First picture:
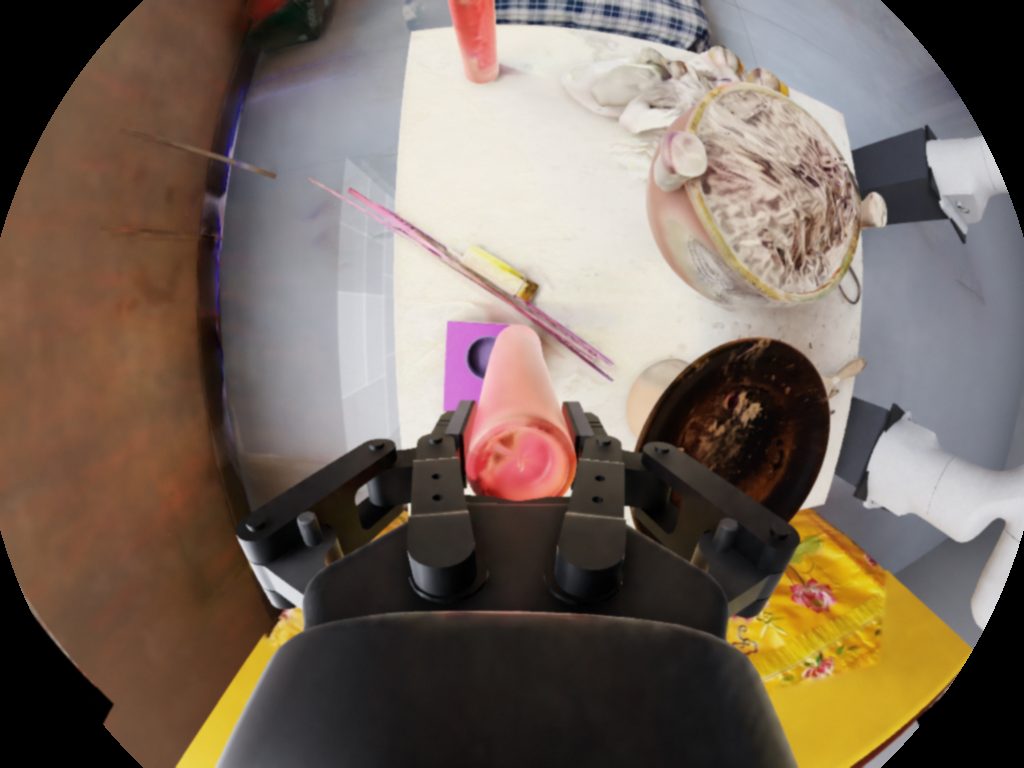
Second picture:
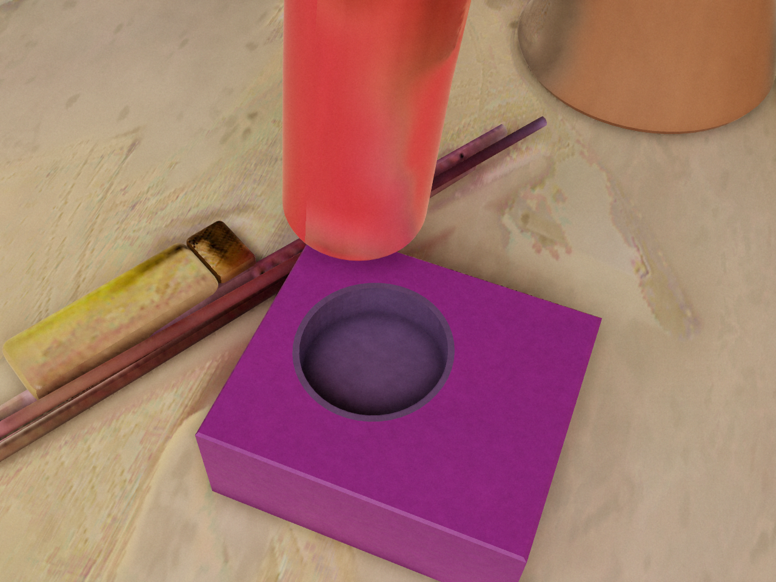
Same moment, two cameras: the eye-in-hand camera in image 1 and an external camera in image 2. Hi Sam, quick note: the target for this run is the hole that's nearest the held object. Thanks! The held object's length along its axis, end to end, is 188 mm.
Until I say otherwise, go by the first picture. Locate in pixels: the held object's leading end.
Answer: [518, 346]

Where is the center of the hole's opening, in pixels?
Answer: [488, 358]

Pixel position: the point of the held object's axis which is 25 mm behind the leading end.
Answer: [518, 353]

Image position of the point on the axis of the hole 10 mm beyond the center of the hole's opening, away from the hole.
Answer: [488, 360]

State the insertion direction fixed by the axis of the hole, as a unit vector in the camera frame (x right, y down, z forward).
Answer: [0.00, -0.22, 0.98]

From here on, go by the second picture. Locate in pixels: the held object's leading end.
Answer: [355, 204]

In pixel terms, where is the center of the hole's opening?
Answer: [374, 348]

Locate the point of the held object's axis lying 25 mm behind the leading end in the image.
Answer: [363, 134]

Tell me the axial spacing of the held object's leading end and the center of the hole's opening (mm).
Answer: 24

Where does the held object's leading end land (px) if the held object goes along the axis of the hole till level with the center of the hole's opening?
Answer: [355, 261]

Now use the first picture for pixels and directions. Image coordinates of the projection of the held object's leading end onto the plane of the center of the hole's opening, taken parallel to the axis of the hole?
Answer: [517, 343]

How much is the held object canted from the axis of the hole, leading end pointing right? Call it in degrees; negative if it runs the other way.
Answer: 0

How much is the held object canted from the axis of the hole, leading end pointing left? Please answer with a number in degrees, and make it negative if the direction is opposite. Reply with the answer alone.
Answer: 0

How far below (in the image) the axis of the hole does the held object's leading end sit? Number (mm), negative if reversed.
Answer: -13

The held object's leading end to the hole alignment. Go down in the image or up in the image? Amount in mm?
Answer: 13 mm down

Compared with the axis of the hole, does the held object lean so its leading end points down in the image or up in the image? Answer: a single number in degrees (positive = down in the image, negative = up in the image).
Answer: -5

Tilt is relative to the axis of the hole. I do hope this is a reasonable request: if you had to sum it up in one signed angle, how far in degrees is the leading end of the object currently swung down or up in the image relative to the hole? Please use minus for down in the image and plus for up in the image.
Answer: +5°

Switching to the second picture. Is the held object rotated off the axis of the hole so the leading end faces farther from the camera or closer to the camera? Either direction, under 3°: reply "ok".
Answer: ok
